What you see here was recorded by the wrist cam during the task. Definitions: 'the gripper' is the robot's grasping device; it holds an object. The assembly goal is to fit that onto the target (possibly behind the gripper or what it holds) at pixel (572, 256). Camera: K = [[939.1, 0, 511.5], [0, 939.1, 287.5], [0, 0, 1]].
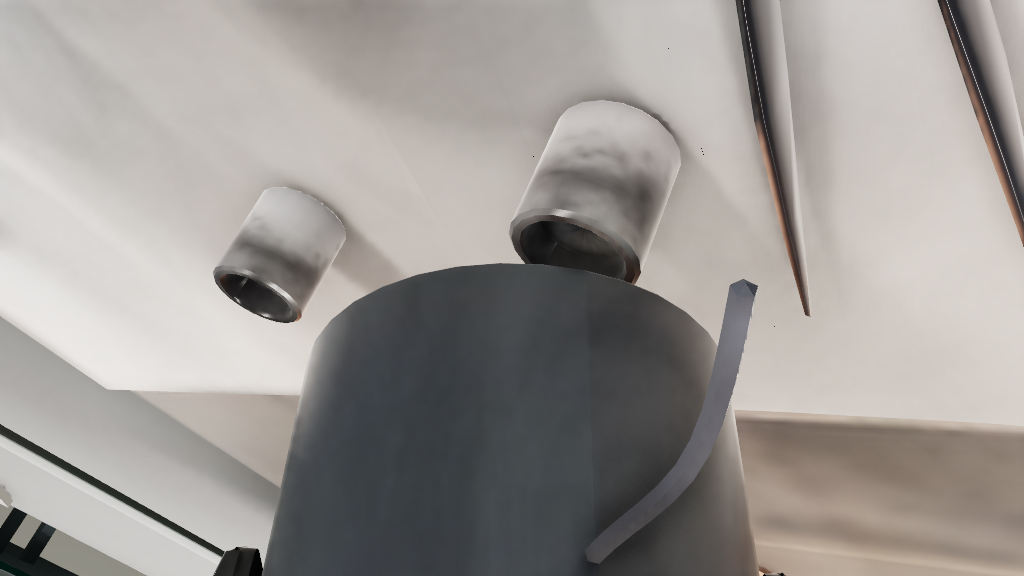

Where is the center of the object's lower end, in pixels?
(516, 392)
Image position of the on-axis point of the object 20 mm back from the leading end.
(512, 544)
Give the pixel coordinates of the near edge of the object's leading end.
(555, 264)
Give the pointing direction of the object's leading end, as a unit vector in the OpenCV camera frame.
[0.03, -0.79, 0.61]
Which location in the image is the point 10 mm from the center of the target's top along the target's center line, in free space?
(545, 320)
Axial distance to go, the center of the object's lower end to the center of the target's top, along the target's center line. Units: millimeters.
17.1 mm
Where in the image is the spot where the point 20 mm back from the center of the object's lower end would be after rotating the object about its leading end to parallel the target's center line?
(455, 540)
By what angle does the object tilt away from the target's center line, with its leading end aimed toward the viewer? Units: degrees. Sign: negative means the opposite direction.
-11
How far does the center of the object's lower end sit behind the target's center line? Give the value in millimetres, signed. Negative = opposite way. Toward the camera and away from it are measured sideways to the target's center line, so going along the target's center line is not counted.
7.4
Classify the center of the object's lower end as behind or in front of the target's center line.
behind
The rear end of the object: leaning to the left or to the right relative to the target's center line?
right
